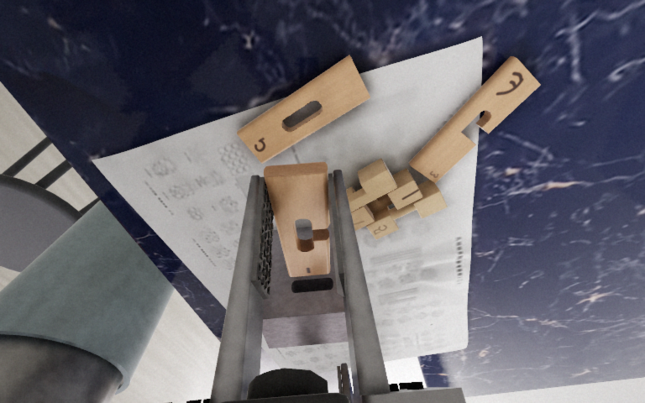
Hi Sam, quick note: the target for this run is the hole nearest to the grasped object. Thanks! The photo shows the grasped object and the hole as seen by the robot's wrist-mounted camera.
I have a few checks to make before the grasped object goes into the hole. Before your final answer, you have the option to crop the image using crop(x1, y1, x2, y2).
crop(180, 60, 430, 310)
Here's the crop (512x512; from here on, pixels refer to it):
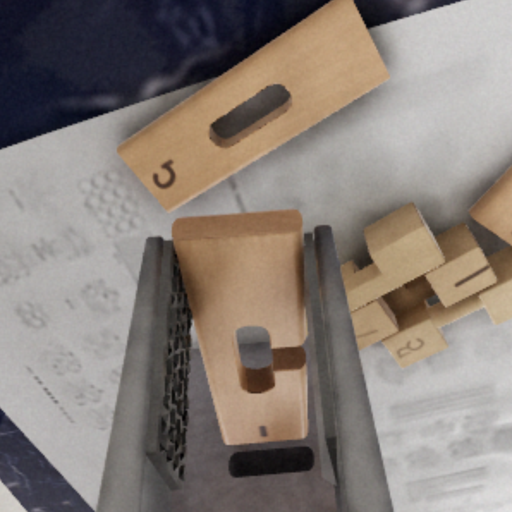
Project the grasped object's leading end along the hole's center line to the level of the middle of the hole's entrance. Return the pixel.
(270, 461)
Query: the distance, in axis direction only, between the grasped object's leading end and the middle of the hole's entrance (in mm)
17.2 mm
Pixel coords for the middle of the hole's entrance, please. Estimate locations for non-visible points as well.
(271, 461)
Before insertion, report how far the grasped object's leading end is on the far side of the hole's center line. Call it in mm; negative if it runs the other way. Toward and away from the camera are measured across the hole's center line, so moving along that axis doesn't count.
-0.2
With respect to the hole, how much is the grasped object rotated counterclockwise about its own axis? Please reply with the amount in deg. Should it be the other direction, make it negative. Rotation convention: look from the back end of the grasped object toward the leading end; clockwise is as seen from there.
1.6
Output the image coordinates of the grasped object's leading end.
(265, 430)
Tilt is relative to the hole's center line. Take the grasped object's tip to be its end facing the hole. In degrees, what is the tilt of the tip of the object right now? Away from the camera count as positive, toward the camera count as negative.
+10.2°
